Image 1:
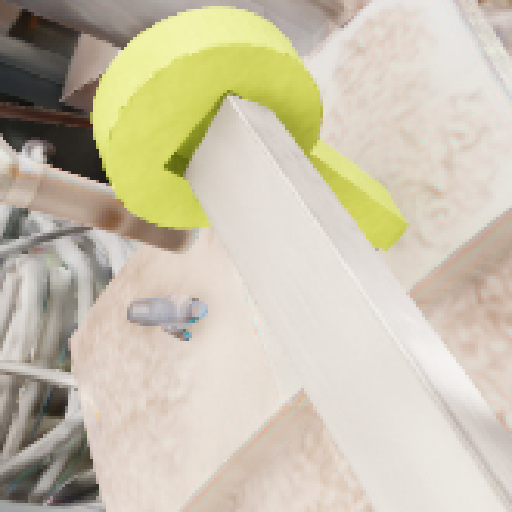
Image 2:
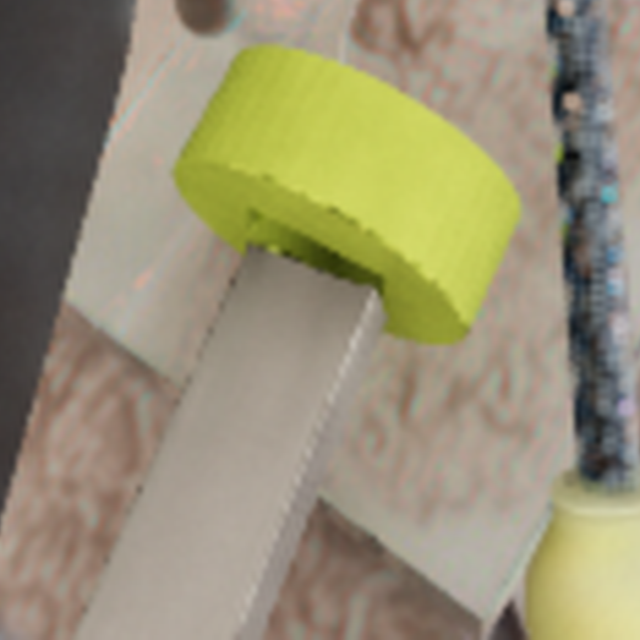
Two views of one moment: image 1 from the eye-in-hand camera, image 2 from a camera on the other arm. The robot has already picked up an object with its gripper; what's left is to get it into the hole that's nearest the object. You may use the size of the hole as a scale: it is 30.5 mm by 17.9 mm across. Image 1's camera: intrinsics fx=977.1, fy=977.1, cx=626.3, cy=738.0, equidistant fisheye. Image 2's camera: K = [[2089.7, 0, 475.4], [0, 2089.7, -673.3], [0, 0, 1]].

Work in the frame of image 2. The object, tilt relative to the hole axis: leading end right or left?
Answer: Left
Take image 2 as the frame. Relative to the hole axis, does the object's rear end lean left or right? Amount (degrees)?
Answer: Right, 4.0°
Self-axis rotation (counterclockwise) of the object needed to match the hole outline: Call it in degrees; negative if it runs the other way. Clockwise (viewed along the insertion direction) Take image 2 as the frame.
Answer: -11.1
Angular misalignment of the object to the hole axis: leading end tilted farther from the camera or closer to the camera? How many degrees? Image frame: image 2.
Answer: Farther, 1.9°
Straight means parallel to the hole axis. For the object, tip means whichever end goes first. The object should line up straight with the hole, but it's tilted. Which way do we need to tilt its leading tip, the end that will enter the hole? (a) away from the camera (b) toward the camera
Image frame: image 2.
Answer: b
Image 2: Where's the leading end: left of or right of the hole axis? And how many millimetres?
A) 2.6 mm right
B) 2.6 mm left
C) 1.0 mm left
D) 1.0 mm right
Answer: A
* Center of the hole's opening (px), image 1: [216, 140]
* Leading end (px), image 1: [226, 140]
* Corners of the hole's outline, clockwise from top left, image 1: [227, 89], [271, 114], [206, 188], [161, 167]
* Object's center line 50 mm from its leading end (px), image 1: [280, 224]
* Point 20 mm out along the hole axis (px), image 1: [233, 174]
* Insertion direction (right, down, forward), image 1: [-0.49, -0.85, 0.21]
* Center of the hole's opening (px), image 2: [316, 255]
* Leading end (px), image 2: [318, 280]
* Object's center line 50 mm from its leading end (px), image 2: [205, 547]
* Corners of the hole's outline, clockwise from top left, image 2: [247, 204], [385, 277], [383, 304], [250, 233]
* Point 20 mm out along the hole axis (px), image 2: [266, 352]
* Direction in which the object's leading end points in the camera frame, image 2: [0.36, -0.68, 0.63]
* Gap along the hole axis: 3.8 mm
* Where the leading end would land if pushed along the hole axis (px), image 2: [327, 261]
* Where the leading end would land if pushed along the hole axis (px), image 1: [223, 134]
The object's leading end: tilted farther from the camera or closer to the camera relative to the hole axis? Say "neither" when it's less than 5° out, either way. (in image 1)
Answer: neither
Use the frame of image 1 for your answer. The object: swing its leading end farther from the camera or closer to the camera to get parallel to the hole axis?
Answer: Closer
